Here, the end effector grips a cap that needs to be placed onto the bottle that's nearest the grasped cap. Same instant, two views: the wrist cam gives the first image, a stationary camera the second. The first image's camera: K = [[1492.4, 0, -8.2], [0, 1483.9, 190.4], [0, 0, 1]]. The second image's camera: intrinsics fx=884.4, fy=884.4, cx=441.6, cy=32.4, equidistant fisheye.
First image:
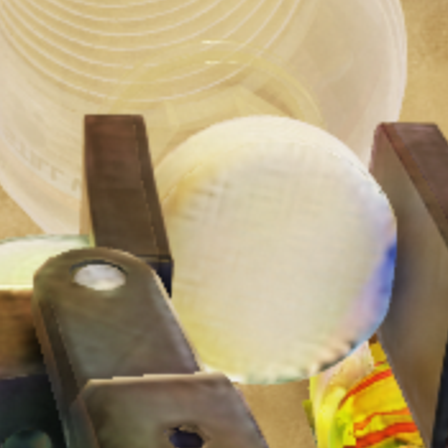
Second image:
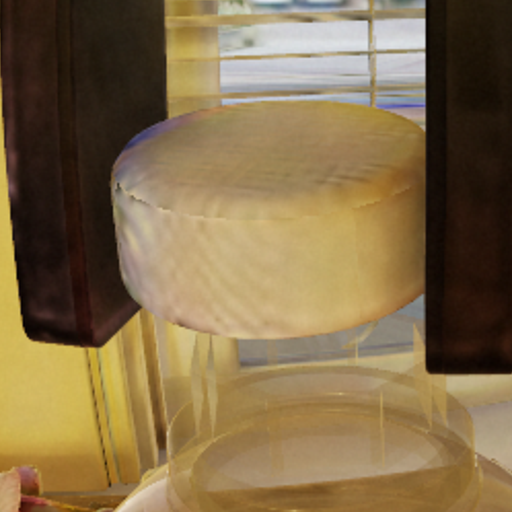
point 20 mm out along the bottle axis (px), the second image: (308, 129)
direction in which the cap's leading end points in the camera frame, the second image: [0.01, 0.98, 0.21]

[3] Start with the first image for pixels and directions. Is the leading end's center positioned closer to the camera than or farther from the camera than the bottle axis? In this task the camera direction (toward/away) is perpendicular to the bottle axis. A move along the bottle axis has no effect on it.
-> farther

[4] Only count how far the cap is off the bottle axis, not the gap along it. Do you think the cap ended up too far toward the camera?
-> No
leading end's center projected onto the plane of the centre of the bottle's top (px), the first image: (245, 205)
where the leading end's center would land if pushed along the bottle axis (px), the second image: (287, 340)
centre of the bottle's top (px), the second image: (316, 346)
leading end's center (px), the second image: (282, 255)

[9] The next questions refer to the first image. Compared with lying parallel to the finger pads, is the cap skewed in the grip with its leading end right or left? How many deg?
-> 0 degrees
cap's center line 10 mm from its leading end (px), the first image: (271, 266)
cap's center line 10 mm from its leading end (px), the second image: (275, 151)

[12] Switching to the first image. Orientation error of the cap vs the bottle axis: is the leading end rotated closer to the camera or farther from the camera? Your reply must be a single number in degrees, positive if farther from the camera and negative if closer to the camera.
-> 9

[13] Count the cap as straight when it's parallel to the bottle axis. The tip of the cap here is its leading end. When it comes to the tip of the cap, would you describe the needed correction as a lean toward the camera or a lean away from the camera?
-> Toward
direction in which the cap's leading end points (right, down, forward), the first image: [0.01, -0.29, 0.96]
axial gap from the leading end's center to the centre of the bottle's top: 8.3 mm
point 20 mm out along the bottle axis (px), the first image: (246, 279)

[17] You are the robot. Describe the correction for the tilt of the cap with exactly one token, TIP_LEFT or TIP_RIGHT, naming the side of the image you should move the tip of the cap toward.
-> TIP_RIGHT

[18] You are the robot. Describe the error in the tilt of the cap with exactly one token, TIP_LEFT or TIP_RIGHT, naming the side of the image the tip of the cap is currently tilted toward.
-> TIP_LEFT
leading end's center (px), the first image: (256, 237)
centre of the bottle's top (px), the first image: (222, 198)

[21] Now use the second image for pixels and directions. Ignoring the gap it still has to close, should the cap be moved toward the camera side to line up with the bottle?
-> Yes

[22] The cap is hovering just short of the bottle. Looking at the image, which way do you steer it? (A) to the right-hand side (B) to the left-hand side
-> A

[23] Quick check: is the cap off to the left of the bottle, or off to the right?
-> It's off to the left.
